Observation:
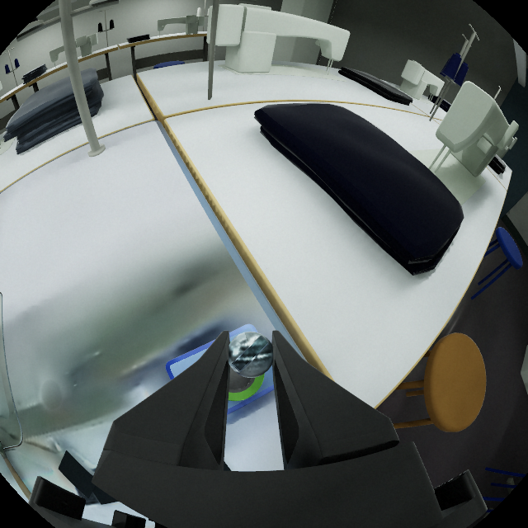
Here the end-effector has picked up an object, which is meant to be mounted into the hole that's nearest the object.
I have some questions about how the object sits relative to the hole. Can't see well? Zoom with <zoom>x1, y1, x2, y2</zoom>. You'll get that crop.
<zoom>200, 310, 300, 410</zoom>
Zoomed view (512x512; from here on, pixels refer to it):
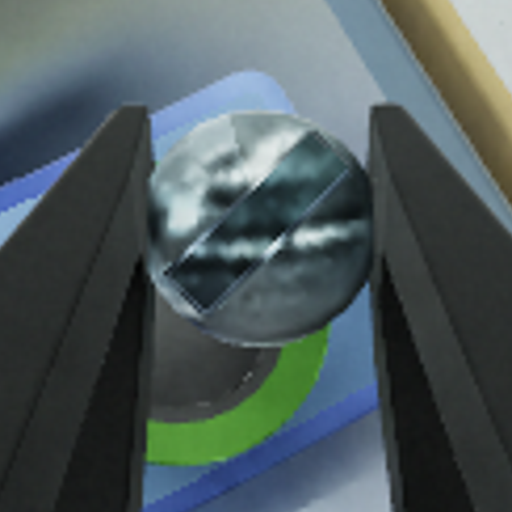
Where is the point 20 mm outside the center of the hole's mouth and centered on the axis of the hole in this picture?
(178, 300)
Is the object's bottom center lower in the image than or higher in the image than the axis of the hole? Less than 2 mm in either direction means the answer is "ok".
higher
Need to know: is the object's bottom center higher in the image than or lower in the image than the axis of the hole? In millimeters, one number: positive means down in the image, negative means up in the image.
-6.7
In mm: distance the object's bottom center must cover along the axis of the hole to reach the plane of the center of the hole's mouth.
Can't tell exactly when looking along the axis: roughly 19 to 35 mm. A look from the side would settle it.
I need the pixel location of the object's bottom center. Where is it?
(260, 236)
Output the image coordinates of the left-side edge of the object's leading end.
(147, 232)
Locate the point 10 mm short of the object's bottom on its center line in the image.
(259, 224)
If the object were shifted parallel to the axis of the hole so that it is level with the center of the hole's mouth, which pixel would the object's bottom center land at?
(242, 260)
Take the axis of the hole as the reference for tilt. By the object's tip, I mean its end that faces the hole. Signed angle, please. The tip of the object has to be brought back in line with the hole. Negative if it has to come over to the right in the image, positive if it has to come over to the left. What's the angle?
5°
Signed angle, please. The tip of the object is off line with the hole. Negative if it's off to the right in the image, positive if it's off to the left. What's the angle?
-5°
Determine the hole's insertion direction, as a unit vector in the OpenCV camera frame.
[-0.14, 0.50, 0.86]
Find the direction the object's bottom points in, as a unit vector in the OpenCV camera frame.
[-0.05, 0.49, 0.87]
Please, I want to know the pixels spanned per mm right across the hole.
8.4
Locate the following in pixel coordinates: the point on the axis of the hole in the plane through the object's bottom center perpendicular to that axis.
(179, 297)
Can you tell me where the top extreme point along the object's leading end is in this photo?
(261, 127)
